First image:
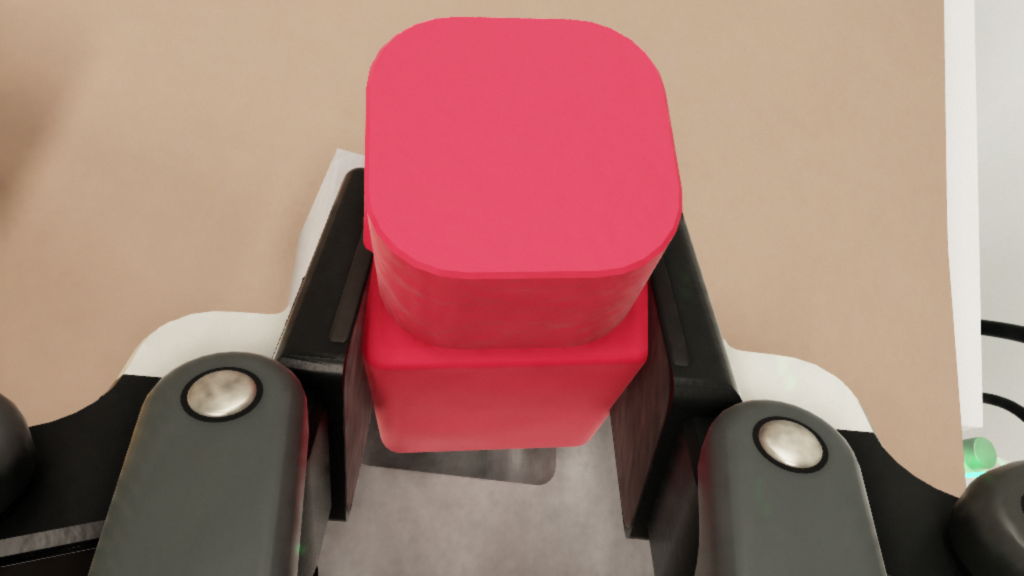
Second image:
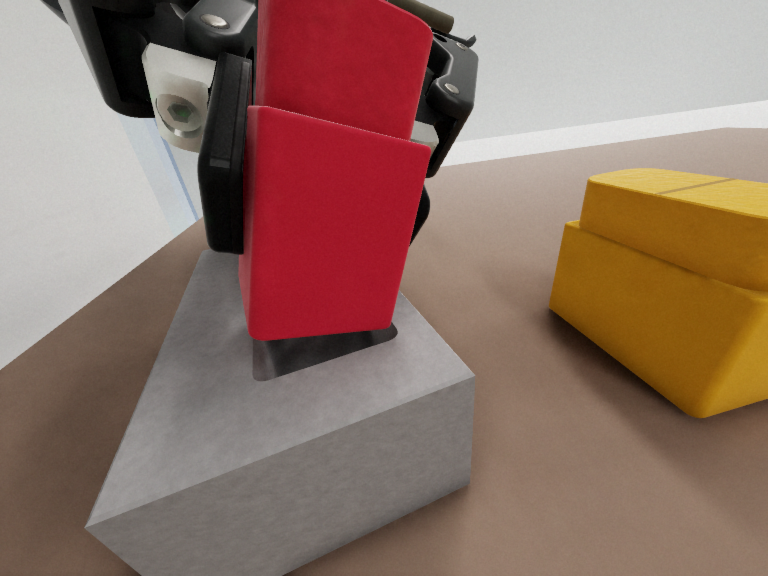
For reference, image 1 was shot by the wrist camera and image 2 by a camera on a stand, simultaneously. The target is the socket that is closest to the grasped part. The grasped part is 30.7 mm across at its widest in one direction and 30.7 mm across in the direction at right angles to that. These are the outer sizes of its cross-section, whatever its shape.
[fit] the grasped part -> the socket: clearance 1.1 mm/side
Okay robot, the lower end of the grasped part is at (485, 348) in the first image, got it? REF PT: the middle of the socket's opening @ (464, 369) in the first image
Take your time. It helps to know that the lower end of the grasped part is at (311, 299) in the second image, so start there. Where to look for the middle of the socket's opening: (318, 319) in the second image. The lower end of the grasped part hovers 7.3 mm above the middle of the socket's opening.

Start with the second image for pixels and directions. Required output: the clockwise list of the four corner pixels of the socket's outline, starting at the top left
(253, 307), (360, 278), (402, 336), (252, 385)
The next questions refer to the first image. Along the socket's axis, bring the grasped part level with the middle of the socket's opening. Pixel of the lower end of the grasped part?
(467, 360)
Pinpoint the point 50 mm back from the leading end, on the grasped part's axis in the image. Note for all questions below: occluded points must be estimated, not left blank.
(517, 169)
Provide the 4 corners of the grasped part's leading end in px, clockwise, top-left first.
(382, 256), (577, 254), (595, 446), (380, 454)
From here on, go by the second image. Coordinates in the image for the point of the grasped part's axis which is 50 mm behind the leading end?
(341, 52)
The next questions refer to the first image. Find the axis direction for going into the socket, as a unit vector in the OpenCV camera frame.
[-0.40, 0.32, 0.86]
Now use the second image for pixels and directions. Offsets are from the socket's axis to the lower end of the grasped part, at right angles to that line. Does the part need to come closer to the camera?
No.
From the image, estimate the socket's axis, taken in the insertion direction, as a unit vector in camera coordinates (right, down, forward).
[0.11, 0.86, 0.49]
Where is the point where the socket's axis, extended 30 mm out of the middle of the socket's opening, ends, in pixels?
(288, 204)
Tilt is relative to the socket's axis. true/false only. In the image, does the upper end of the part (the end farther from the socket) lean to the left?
false
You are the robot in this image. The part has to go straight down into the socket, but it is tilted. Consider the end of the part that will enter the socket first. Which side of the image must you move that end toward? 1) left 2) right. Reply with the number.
2
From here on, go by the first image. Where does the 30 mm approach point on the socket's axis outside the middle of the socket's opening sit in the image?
(548, 311)
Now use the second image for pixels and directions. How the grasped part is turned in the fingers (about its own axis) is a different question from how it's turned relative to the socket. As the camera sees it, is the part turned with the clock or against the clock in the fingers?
against
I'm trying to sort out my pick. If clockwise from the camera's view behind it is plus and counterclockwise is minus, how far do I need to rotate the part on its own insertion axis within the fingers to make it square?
7°
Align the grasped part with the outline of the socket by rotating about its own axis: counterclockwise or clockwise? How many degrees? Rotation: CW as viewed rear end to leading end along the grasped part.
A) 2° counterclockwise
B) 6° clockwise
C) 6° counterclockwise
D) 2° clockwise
B
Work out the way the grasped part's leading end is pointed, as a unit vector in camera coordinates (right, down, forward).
[-0.20, 0.89, 0.41]
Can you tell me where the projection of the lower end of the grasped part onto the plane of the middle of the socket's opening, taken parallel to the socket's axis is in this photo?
(317, 323)
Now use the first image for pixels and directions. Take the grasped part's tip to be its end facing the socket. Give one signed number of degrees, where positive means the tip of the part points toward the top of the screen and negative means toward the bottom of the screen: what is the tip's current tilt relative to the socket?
-3
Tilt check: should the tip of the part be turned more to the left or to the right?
left
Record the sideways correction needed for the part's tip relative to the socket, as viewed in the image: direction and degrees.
Left, 18°
